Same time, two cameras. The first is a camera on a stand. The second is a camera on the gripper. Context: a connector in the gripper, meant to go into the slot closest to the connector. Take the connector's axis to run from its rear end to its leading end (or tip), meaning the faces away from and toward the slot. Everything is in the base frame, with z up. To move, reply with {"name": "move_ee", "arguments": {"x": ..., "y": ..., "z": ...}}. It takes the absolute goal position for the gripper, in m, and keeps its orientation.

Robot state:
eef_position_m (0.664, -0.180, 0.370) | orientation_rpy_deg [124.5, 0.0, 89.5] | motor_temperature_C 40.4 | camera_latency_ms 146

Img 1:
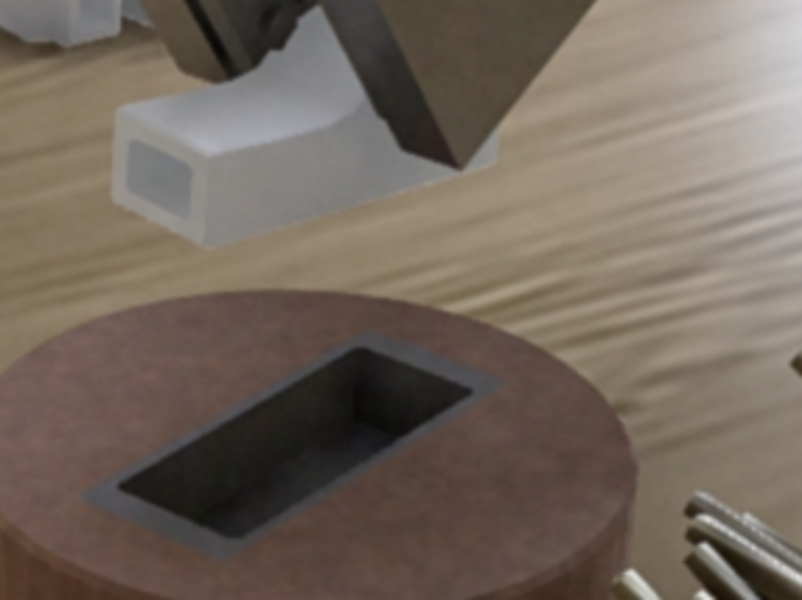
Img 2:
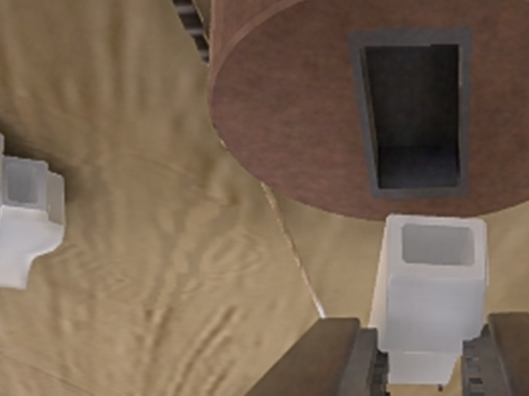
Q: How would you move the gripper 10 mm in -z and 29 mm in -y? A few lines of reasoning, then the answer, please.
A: Now at (0.664, -0.180, 0.370)
Move by (0.000, -0.029, -0.010)
x: 0.664 + 0.000 = 0.664
y: -0.180 - 0.029 = -0.209
z: 0.370 - 0.010 = 0.360
Answer: {"name": "move_ee", "arguments": {"x": 0.664, "y": -0.209, "z": 0.360}}
